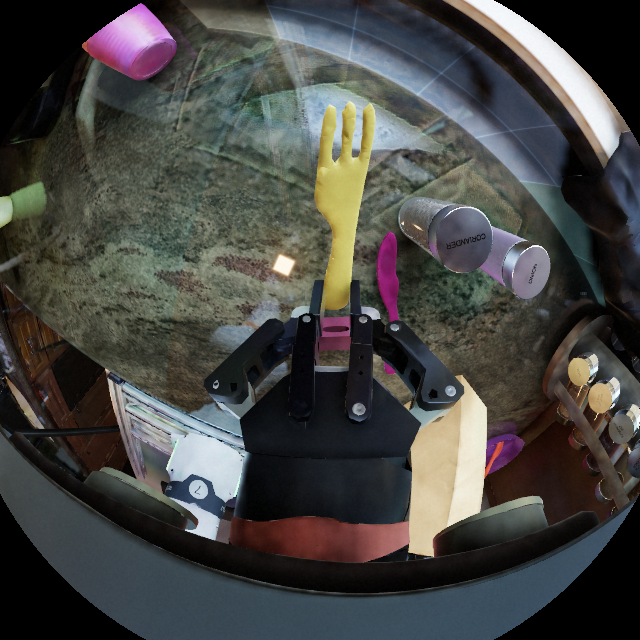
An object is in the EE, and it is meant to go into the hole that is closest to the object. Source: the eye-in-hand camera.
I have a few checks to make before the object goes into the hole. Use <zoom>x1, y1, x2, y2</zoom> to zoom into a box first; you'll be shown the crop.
<zoom>290, 250, 400, 360</zoom>
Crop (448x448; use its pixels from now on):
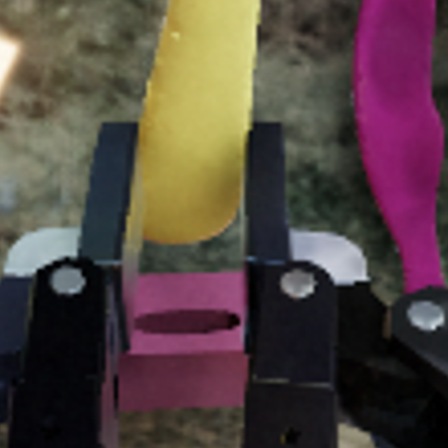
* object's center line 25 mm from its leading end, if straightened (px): (185,174)
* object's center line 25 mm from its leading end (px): (183,177)
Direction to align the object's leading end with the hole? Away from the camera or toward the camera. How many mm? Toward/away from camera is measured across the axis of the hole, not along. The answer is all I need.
toward, 10.4 mm
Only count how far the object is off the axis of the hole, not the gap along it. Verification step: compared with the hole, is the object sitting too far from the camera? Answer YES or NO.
YES
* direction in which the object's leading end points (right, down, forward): [0.01, 0.42, 0.91]
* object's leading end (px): (178,239)
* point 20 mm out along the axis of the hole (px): (192,280)
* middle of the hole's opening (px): (186,322)
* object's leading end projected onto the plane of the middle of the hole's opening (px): (174,278)
